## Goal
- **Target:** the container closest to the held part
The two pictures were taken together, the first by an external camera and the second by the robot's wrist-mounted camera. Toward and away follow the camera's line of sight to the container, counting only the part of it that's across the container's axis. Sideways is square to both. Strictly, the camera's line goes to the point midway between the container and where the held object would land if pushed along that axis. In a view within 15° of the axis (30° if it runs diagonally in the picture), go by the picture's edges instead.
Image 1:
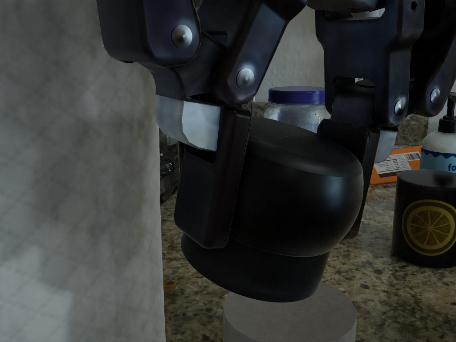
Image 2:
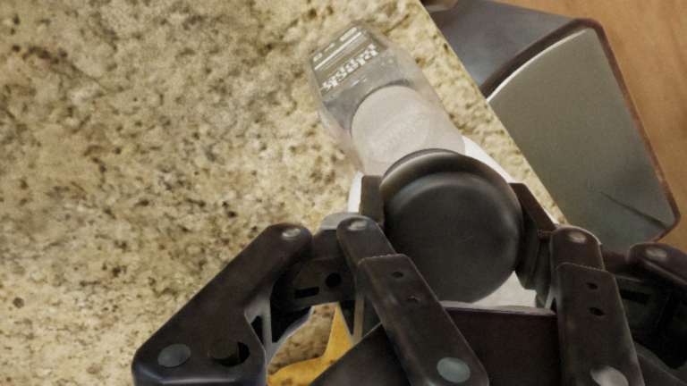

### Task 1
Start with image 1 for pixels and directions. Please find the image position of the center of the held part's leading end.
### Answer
(250, 257)

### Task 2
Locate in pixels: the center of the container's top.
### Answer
(288, 306)

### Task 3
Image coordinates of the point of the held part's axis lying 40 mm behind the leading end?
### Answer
(287, 145)

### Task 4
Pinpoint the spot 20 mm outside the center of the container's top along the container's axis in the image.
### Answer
(290, 248)

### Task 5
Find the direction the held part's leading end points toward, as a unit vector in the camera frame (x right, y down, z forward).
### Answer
[-0.27, 0.91, 0.31]

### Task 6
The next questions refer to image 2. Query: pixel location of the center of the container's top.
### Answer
(416, 161)

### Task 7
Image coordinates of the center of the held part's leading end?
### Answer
(432, 206)

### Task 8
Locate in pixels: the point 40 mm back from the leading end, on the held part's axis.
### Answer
(448, 242)

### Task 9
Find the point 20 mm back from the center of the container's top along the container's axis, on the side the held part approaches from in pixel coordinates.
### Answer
(431, 182)

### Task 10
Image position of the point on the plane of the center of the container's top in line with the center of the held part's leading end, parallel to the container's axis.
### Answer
(423, 192)

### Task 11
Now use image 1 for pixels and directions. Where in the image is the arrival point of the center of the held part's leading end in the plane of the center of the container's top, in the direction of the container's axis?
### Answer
(250, 290)

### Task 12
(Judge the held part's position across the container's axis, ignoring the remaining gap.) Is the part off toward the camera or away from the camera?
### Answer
away from the camera

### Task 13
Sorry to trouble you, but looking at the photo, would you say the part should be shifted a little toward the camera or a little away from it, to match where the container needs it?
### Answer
toward

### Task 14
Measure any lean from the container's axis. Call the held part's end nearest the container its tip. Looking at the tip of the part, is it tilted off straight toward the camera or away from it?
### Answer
Away

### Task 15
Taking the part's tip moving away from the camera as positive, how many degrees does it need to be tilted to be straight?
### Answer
-2.2°

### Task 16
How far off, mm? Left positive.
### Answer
13 mm

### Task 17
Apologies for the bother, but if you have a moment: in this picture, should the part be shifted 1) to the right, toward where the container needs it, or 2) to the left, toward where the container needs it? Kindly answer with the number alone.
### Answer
1

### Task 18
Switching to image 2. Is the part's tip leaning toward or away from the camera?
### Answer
It's leaning away from the camera.

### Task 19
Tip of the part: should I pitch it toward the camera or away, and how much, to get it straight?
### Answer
Toward, 16.5°

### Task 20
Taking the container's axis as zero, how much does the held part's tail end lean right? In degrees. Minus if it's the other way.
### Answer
-2.4

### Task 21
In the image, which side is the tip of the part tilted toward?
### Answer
Right
